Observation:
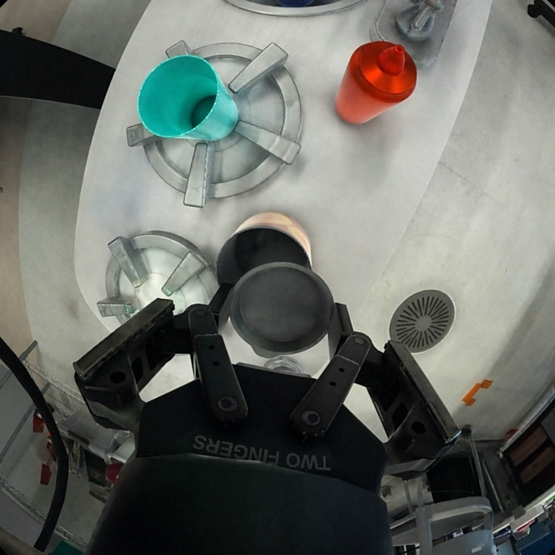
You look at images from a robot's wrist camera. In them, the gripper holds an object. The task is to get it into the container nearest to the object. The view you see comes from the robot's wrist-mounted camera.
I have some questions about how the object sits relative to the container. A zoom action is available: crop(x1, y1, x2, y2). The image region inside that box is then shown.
crop(170, 180, 410, 420)
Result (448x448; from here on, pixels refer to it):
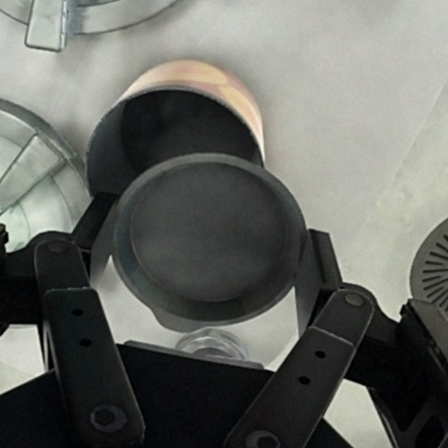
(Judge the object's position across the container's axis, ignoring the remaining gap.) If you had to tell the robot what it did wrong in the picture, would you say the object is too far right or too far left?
I'd say it's too far right.
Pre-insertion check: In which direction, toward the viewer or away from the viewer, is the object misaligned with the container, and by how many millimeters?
Away from the viewer, 16 mm
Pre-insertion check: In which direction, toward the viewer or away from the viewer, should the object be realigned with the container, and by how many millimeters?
Toward the viewer, 16 mm
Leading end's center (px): (208,235)
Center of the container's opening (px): (172,176)
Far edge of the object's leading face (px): (192,300)
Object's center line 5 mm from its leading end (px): (208,242)
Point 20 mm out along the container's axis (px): (164,200)
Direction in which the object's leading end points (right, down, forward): [0.06, -0.38, 0.92]
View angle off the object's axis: 29°
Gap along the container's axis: 6 mm
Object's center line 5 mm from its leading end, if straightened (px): (207,242)
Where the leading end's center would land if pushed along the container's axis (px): (209,228)
